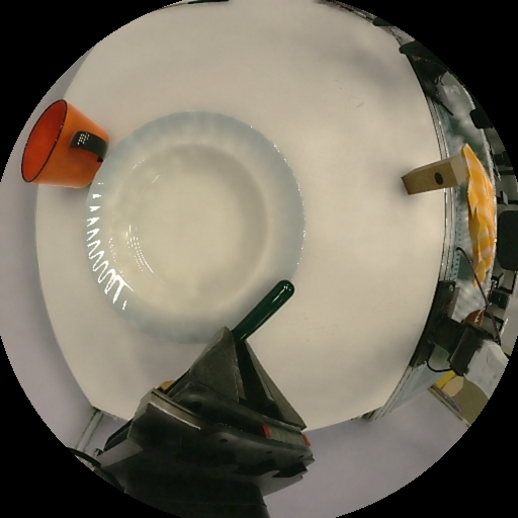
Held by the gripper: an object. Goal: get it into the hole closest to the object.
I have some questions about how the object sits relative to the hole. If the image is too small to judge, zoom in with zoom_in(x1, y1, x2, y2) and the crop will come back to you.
zoom_in(190, 120, 480, 410)
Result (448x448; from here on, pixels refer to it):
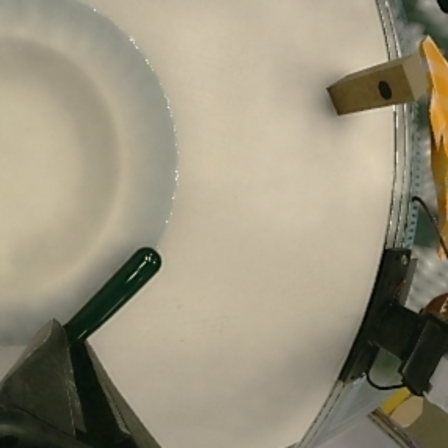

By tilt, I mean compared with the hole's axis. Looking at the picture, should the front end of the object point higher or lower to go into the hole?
lower

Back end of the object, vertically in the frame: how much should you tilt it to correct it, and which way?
15°, up

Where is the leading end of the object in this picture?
(156, 251)

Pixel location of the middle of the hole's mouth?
(384, 90)

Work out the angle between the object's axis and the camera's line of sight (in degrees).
85 degrees

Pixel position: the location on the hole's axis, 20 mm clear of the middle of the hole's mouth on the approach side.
(375, 97)
